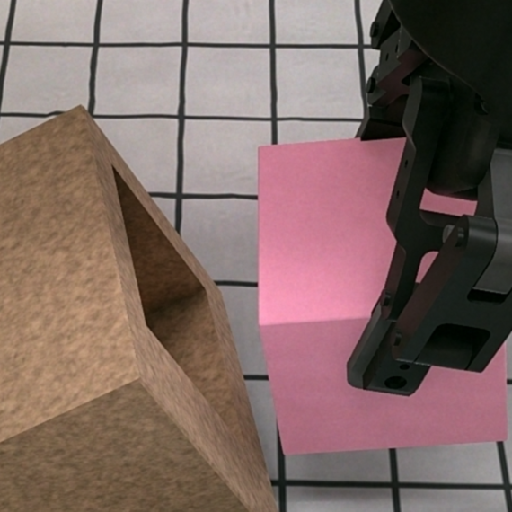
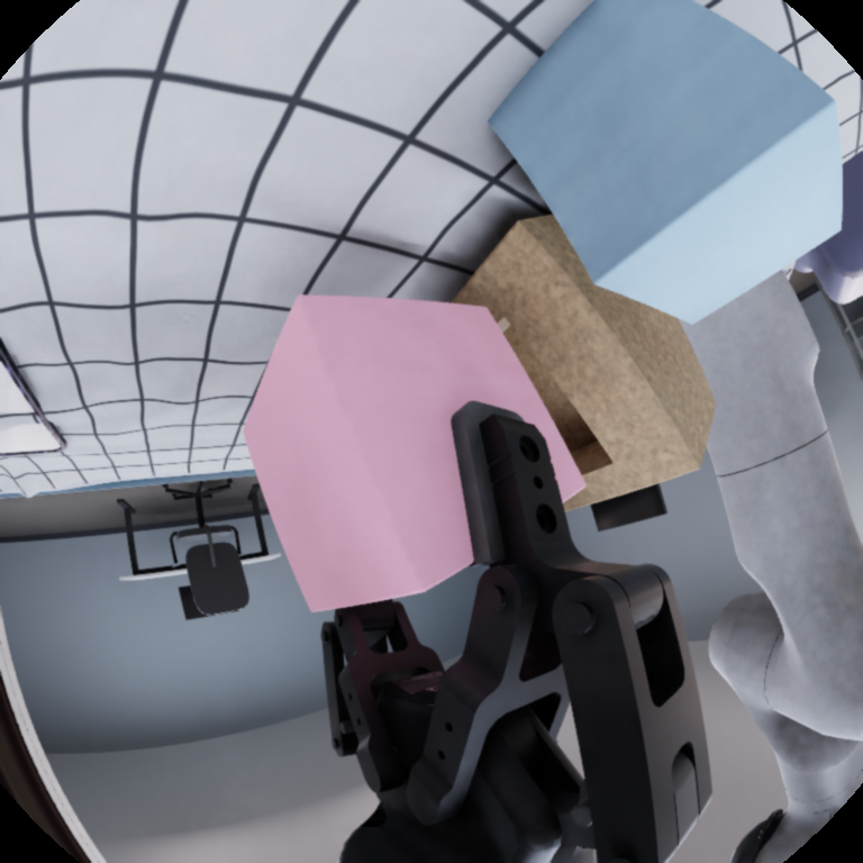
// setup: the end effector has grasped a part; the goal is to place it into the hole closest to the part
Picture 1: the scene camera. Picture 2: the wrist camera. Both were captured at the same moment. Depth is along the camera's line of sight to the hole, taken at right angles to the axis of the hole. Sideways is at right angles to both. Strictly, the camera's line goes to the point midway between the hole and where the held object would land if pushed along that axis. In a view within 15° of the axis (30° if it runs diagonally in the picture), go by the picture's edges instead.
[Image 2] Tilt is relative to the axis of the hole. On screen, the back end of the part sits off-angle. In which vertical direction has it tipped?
Up
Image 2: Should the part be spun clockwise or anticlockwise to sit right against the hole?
clockwise
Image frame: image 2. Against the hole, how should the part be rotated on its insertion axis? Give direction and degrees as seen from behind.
Clockwise 2°
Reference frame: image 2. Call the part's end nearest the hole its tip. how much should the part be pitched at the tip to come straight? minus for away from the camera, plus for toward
+14°
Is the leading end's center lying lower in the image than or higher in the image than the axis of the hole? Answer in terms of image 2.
Higher
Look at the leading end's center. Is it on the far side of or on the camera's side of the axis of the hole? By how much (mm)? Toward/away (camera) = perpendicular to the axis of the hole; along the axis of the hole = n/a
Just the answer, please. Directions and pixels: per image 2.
9.2 mm to the camera's side
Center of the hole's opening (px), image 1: (178,305)
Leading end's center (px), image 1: (270,301)
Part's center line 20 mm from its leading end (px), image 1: (334,297)
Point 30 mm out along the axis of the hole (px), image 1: (262,266)
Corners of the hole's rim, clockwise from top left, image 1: (111,163), (205,289), (245,448), (145,325)
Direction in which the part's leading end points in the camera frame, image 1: [-0.99, 0.07, 0.11]
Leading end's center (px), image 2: (470,437)
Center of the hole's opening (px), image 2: (508,424)
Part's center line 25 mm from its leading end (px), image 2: (422,451)
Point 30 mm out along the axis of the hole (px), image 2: (466,462)
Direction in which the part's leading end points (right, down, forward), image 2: [0.72, -0.17, 0.68]
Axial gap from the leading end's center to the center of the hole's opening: 27.5 mm
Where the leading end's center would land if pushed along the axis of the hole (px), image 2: (509,403)
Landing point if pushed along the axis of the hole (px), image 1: (192,337)
